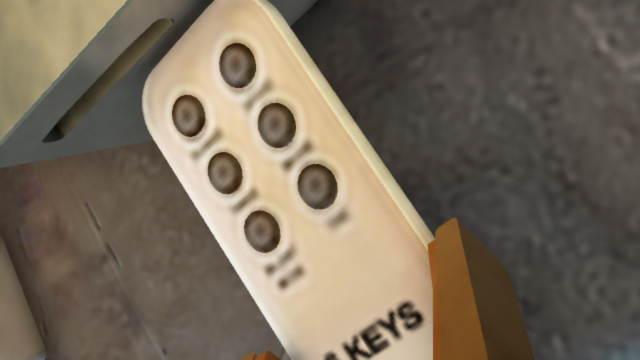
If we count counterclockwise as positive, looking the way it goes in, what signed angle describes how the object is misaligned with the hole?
6°

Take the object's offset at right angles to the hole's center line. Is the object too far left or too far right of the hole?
right

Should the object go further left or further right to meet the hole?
left

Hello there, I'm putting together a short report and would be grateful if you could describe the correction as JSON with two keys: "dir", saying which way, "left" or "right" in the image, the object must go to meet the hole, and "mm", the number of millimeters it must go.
{"dir": "left", "mm": 17.8}

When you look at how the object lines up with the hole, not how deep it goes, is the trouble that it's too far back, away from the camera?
No

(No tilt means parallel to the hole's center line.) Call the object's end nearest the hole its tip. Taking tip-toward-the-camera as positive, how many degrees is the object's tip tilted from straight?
-2 degrees

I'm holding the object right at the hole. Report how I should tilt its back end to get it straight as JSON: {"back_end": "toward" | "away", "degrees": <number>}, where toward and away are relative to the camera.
{"back_end": "away", "degrees": 2}

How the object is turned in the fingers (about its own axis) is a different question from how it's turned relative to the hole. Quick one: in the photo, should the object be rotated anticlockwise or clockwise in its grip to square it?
It should be rotated clockwise in its grip.

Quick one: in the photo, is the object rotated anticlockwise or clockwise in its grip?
It's rotated anticlockwise in its grip.

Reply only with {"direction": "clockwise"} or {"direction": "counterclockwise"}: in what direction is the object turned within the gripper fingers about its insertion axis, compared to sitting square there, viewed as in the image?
{"direction": "counterclockwise"}
